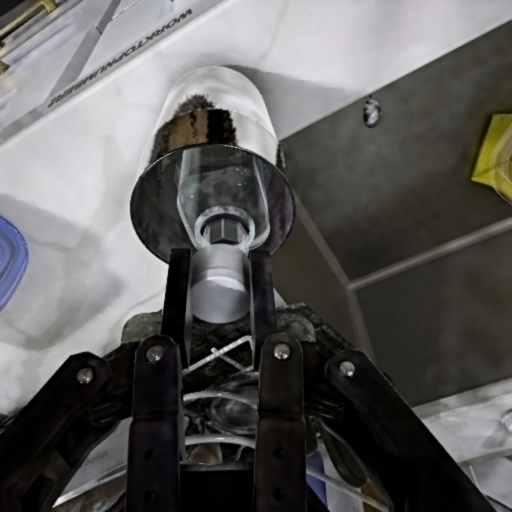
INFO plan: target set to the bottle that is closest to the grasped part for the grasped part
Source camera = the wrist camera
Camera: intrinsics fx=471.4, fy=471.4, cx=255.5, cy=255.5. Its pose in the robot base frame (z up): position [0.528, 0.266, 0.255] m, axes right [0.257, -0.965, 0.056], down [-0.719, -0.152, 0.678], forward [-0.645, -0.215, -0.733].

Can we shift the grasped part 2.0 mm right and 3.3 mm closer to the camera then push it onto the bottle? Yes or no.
No. Tilt the grasped part's back end 2° farther from the camera, pivoting on its leading end. Then make that move, and slide it straight on.
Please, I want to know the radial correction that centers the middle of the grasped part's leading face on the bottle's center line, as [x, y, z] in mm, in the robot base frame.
[3.7, -1.2, 0.0]
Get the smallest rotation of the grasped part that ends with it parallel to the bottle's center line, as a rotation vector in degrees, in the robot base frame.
[1, -2, 0]
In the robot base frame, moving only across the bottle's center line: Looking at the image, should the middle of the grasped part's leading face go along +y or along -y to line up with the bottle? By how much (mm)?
-y, 1.2 mm
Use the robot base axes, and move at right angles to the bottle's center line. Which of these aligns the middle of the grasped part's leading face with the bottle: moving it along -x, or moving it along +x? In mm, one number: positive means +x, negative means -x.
3.7
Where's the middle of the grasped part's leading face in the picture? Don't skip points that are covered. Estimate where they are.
x=220, y=266
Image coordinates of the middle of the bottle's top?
x=225, y=254
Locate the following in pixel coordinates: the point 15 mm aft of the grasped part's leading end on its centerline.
x=219, y=294
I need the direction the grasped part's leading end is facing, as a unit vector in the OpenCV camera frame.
[-0.05, -0.65, 0.76]
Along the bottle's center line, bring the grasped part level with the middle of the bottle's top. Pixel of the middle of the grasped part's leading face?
x=220, y=260
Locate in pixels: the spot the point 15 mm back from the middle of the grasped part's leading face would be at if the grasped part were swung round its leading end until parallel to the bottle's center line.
x=220, y=295
